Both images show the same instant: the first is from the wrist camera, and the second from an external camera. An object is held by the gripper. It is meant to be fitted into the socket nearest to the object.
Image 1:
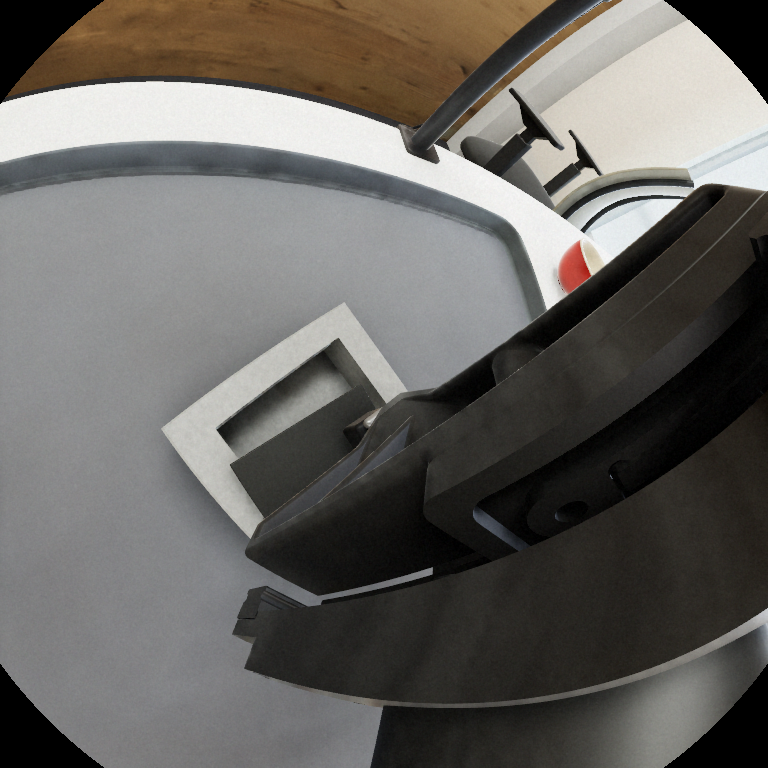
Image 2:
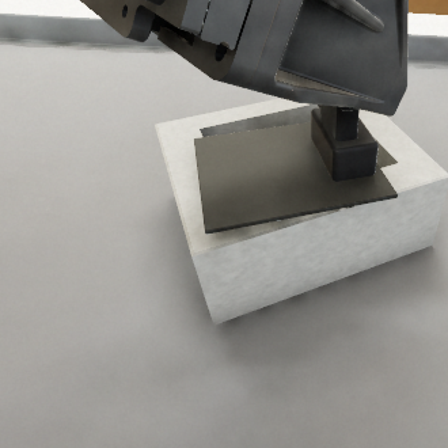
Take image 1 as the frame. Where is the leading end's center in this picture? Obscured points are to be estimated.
[334, 479]
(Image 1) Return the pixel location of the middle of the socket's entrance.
[322, 433]
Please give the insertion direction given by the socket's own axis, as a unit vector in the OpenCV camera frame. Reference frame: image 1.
[-0.51, 0.20, 0.84]
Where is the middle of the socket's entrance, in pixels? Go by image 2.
[294, 145]
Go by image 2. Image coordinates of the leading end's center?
[288, 167]
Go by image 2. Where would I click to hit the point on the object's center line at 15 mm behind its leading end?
[286, 136]
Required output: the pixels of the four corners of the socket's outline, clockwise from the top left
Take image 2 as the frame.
[199, 128], [337, 98], [398, 163], [233, 210]
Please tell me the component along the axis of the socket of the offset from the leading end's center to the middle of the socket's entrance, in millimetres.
3
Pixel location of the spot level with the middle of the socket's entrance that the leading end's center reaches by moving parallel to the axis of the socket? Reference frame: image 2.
[288, 173]
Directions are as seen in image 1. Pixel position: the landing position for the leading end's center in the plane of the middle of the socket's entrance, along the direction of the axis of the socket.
[332, 478]
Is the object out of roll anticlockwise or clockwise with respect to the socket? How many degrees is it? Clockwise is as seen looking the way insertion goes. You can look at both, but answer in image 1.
8° clockwise
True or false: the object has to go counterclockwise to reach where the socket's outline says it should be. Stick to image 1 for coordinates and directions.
True.
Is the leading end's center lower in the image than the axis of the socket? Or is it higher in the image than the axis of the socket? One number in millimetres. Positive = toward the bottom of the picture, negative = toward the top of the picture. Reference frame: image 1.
+21
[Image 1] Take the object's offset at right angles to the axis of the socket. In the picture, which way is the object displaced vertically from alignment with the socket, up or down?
Down
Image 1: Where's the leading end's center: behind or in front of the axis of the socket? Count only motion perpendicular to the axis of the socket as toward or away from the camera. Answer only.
behind
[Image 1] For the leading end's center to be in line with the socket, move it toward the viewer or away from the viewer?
toward
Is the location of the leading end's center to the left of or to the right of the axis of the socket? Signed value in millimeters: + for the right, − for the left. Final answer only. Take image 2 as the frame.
-3
